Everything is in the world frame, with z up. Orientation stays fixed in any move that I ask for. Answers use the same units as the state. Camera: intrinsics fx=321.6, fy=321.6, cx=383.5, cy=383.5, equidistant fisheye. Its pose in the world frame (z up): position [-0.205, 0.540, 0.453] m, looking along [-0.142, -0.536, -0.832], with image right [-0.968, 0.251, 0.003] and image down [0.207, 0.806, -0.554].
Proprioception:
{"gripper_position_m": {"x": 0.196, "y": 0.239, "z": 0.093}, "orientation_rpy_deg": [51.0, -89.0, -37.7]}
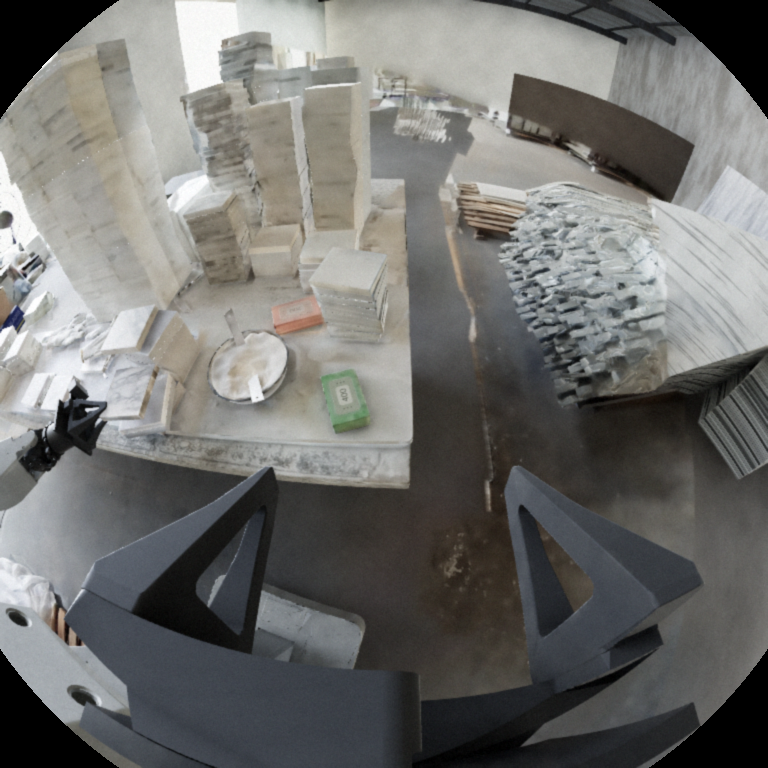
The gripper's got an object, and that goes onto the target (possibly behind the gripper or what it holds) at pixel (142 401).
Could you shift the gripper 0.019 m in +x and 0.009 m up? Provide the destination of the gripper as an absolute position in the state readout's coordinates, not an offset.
{"x": 0.215, "y": 0.239, "z": 0.102}
